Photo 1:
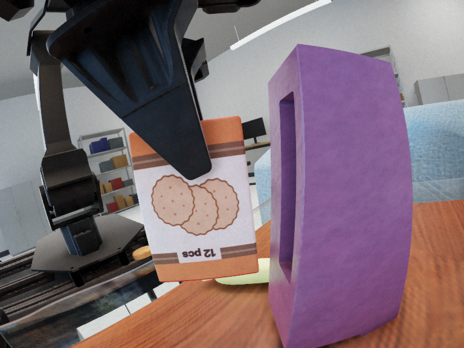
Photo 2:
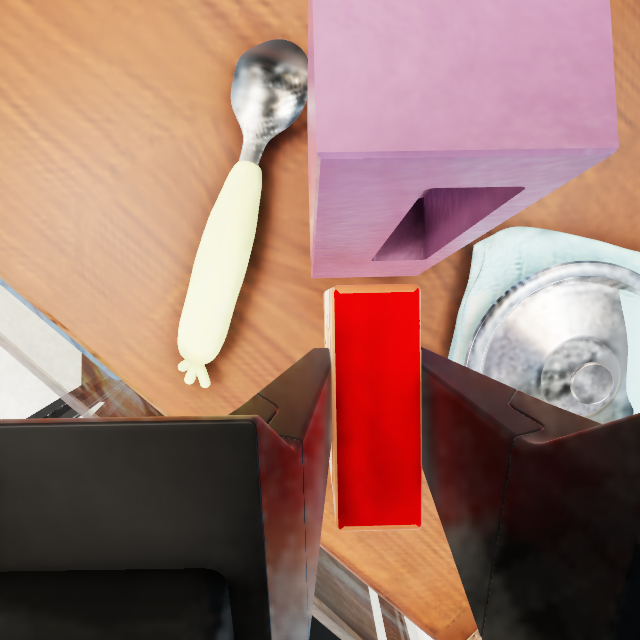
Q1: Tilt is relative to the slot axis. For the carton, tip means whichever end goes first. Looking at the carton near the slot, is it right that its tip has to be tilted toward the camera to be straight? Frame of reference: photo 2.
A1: No
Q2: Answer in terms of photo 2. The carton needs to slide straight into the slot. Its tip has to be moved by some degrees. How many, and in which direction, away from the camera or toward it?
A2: 6 degrees, away from the camera.
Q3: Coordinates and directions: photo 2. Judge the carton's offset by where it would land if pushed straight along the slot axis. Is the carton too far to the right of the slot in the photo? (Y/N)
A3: N
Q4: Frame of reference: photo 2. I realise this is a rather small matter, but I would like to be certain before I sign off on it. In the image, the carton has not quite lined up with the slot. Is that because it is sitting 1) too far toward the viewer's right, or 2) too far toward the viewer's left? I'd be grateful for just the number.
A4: 2
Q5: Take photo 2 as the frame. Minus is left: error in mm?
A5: -18.0 mm
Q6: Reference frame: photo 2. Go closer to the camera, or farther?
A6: Closer.
